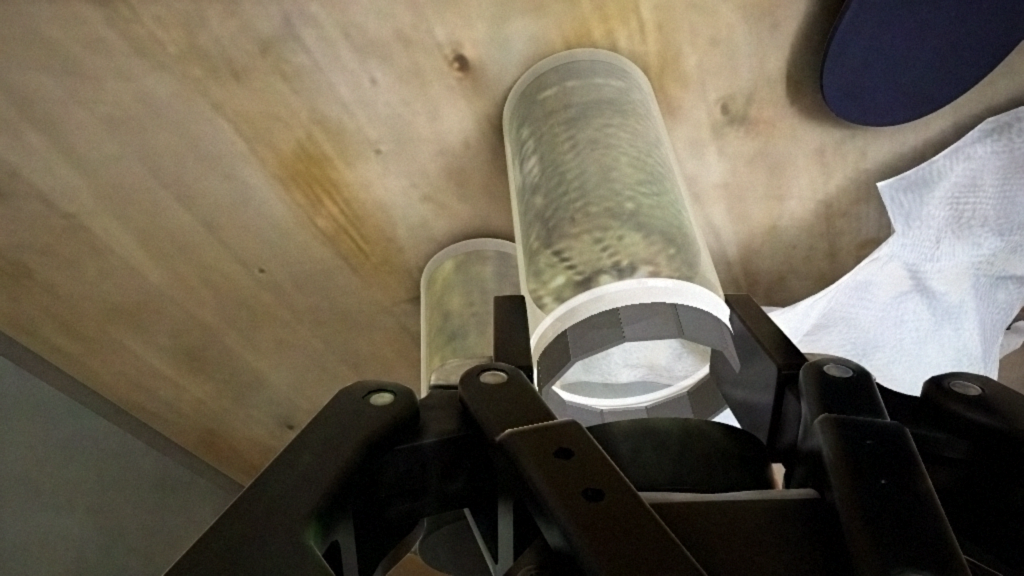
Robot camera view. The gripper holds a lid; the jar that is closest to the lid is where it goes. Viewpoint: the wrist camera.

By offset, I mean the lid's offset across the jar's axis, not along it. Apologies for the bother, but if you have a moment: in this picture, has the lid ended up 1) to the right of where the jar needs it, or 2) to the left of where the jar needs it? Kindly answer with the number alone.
2

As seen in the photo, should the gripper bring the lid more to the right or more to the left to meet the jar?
It should bring it more to the right.

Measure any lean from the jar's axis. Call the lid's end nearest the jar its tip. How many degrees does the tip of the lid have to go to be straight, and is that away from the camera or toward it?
5.2°, away from the camera

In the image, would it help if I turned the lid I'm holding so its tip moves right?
No

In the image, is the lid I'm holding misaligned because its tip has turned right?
Yes
